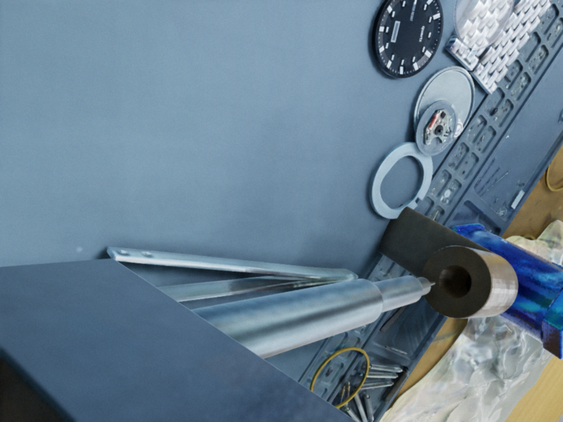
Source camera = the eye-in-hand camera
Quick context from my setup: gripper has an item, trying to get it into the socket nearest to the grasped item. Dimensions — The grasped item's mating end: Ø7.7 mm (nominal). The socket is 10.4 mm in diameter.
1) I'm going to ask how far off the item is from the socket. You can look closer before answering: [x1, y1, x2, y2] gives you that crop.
[380, 230, 500, 350]
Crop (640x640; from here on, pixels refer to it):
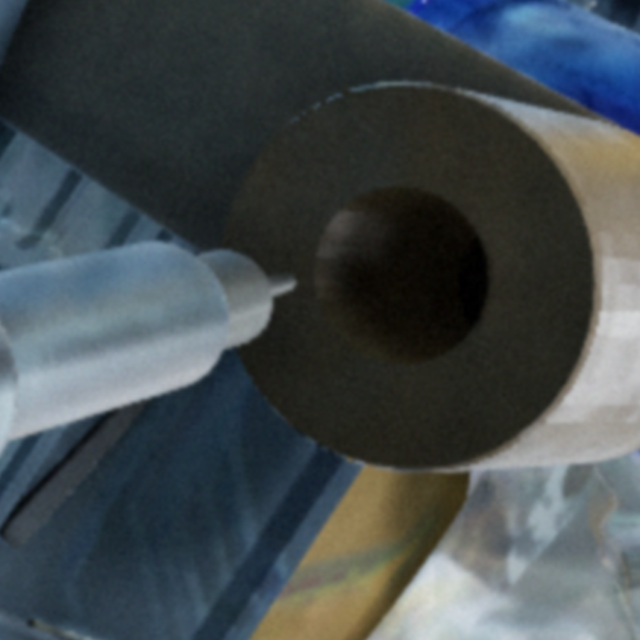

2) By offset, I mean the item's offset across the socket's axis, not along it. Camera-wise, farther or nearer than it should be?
Farther

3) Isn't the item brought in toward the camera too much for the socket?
No

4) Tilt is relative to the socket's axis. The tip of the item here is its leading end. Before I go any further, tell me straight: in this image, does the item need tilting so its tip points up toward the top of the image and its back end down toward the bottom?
No

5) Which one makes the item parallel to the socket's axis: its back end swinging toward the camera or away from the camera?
away

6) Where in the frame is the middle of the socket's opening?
[400, 275]

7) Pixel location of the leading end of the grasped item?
[287, 282]

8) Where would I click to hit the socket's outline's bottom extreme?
[395, 364]

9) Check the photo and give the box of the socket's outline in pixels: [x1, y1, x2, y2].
[314, 186, 488, 364]

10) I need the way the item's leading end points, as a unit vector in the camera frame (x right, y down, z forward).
[0.59, 0.01, 0.81]

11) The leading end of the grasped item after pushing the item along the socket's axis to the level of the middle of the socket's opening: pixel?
[335, 285]
